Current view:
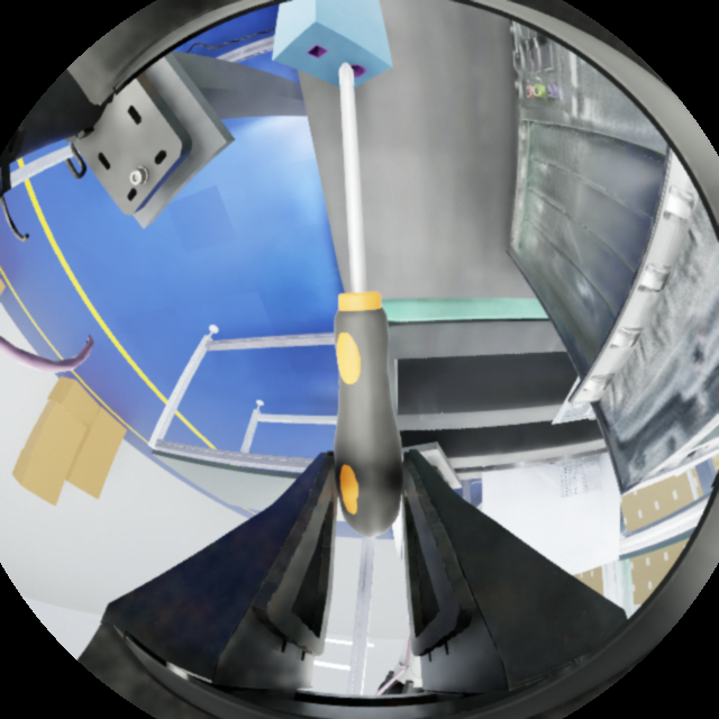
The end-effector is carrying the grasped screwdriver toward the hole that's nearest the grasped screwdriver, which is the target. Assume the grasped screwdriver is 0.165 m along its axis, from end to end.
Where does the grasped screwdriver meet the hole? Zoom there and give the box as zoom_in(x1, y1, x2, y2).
zoom_in(290, 10, 410, 130)
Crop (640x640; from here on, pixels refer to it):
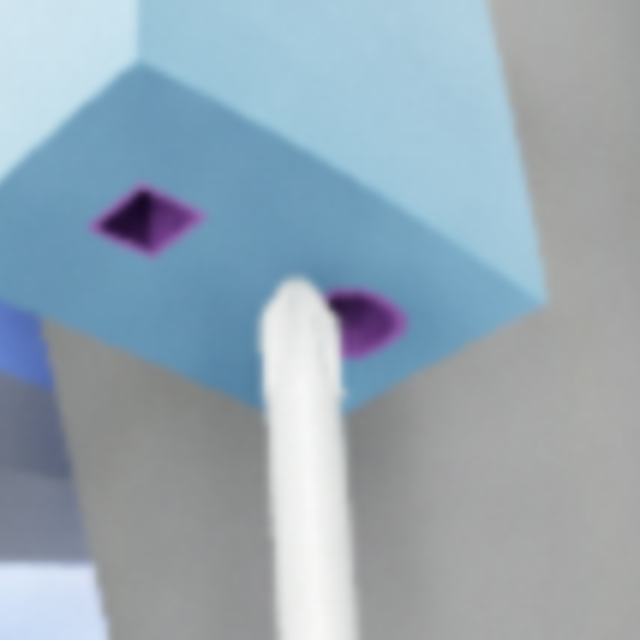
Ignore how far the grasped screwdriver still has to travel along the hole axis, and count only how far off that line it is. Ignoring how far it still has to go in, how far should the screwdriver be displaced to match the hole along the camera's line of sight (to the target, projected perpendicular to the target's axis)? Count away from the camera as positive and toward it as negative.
+4.7 mm
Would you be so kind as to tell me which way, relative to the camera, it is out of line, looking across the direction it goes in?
Toward the camera
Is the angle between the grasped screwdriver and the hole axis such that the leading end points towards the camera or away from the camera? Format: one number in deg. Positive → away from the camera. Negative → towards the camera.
-1
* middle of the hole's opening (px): (347, 324)
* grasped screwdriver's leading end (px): (296, 285)
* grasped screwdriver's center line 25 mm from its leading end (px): (314, 569)
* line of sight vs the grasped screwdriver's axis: 45°
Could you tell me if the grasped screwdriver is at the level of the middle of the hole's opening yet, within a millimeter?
yes
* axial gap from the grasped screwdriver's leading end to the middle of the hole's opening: 0.2 mm
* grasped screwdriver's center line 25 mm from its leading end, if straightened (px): (317, 564)
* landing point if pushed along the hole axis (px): (296, 283)
